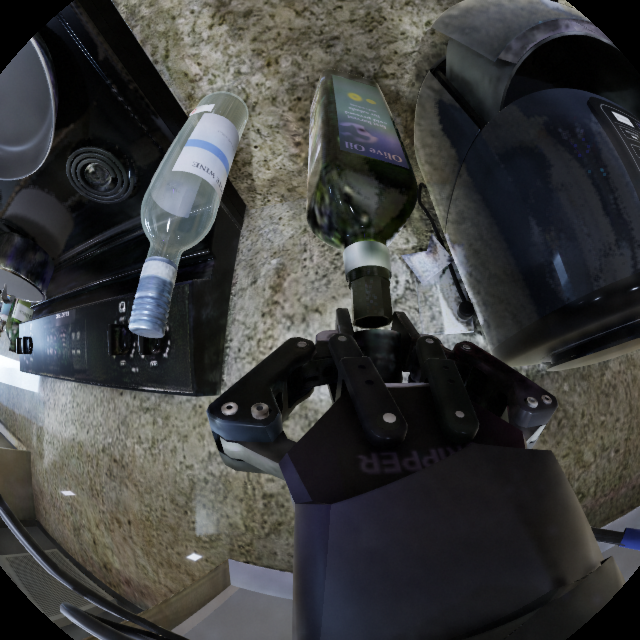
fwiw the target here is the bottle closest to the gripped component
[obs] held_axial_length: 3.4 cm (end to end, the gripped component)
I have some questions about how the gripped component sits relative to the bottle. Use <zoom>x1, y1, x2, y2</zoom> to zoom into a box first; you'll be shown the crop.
<zoom>310, 270, 420, 380</zoom>
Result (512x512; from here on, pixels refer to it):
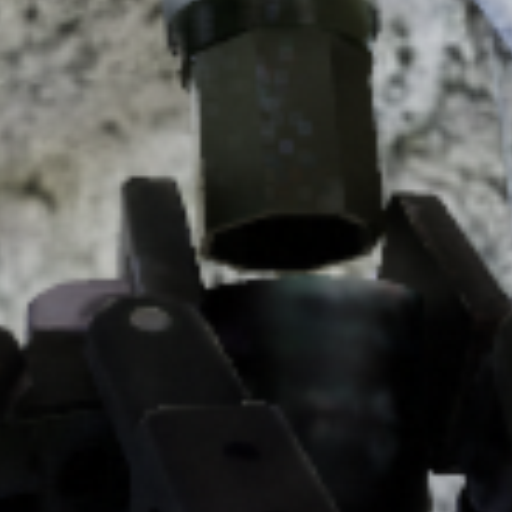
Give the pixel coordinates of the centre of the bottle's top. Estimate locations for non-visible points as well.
[290, 244]
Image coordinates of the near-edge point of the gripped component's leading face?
[297, 274]
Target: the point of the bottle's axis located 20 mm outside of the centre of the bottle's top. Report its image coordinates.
[300, 392]
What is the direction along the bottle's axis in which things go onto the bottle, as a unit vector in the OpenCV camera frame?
[0.00, -0.94, 0.35]
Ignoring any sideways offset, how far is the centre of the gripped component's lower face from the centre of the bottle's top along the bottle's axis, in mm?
11.1 mm
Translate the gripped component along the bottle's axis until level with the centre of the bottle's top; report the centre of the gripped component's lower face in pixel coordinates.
[294, 224]
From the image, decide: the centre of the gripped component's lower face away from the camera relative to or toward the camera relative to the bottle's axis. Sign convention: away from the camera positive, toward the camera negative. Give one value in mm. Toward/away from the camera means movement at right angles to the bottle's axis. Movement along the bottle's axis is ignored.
-7.6
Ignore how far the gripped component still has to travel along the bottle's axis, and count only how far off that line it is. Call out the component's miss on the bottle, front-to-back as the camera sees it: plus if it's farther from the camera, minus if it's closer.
-7.6 mm
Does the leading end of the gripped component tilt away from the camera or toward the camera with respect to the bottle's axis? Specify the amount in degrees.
3° toward
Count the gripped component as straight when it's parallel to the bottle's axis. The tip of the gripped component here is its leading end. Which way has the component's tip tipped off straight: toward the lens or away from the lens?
Toward the lens, by 3°.
